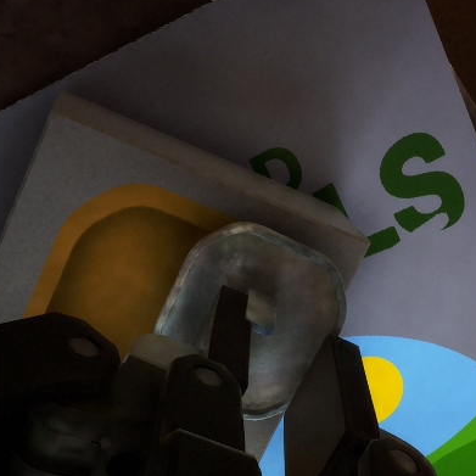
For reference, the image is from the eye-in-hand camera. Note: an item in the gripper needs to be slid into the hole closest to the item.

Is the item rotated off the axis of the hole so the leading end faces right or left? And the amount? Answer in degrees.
right, 11.7°
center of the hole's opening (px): (147, 318)
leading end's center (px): (248, 320)
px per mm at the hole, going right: 4.8
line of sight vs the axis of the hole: 22.6°
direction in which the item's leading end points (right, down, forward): [0.06, -0.31, 0.95]
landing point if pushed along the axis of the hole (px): (244, 308)
